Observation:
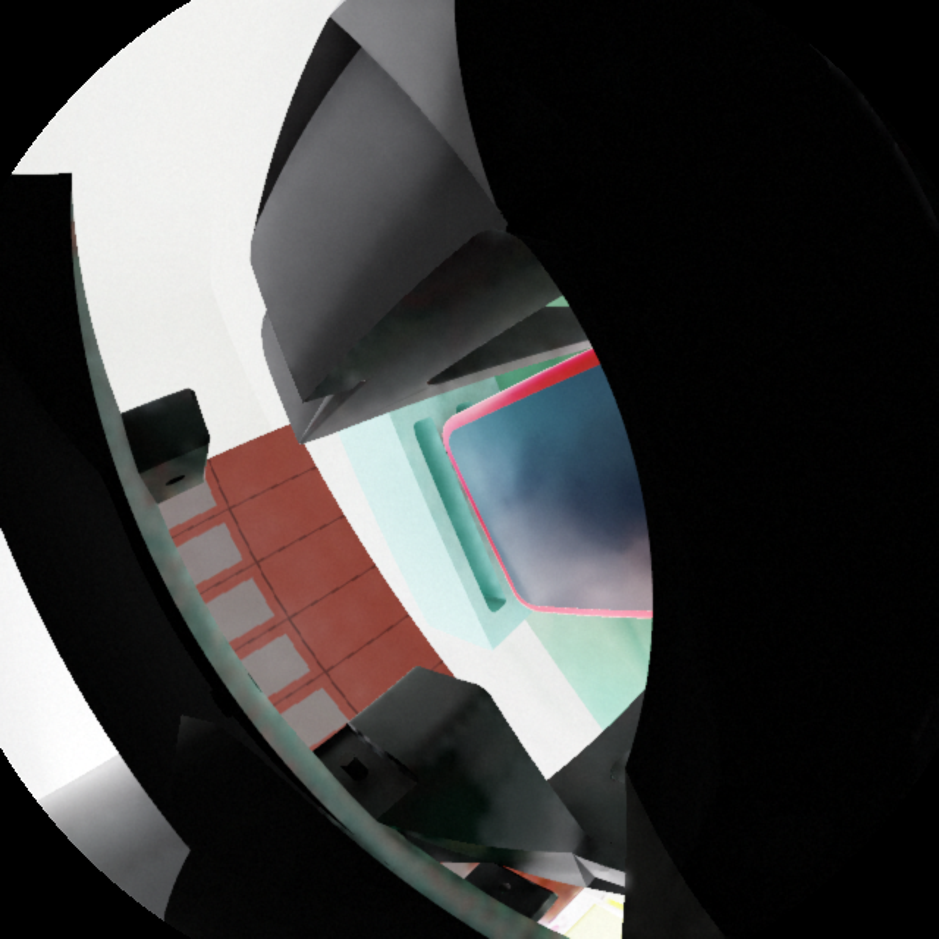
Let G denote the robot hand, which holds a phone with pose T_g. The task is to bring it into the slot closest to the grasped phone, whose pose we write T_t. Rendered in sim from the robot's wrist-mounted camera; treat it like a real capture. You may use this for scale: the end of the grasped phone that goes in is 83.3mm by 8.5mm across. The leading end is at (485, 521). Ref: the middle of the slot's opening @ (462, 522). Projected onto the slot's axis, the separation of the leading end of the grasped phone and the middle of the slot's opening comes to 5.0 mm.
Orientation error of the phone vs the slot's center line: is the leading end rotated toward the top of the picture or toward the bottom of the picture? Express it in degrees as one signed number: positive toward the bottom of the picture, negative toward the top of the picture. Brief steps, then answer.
Leading end at (485, 521)
50 mm back along its center line: (594, 504)
If it were straight, that would be at (595, 520)
The difference has a component of 16.2 px toward the top of the picture
At about 3.36 px/mm, that's 16.2 / 3.36 = 4.8 mm
Its rear end leans asin(4.8 / 50) = 6° that way, so its leading end points toward the bottom of the picture
=> 6

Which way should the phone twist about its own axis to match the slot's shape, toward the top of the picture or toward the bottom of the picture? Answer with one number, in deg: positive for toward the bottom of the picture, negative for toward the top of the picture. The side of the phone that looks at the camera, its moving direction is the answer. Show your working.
Across its leading end, its midline runs from (445, 435) to (521, 597)
Matched to the slot, that would run from (445, 435) to (521, 597)
So it's rolled about 0°
=> 0

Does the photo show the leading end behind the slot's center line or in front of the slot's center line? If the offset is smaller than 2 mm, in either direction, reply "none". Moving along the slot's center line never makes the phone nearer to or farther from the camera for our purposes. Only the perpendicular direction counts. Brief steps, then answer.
Leading end at (485, 521), slot at (462, 522)
Gap along the axis ≈ 5.0 mm
Pushed straight in, it lands at (477, 521)
Its miss has a component of 14.3 px away from the viewer
Scale that way ≈ 1.98 px/mm
Offset = 14.3 / 1.98 = 7.2 mm
=> behind
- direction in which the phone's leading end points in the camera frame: [-0.62, 0.19, 0.76]
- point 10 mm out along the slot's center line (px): (479, 522)
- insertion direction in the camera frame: [-0.62, 0.10, 0.77]
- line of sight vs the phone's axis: 41°
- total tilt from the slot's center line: 6°
